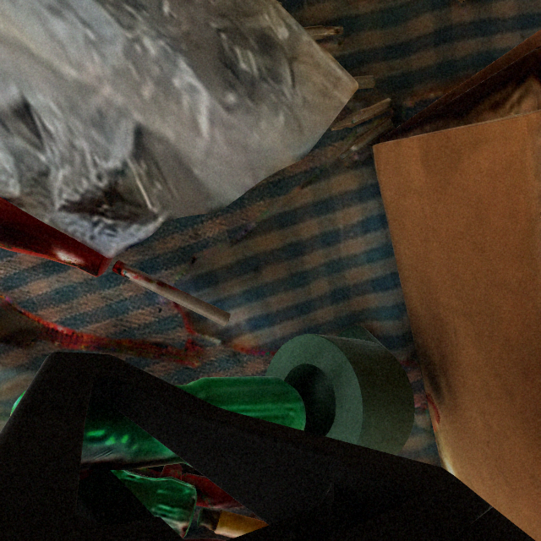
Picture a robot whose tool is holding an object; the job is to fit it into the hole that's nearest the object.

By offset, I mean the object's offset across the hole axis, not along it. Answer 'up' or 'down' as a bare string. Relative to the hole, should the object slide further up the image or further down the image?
up
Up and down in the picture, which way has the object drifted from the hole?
Down
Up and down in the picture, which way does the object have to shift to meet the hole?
Up
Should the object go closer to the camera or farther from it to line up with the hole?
Closer
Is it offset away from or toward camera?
Away
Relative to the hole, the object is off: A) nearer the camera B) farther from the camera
B
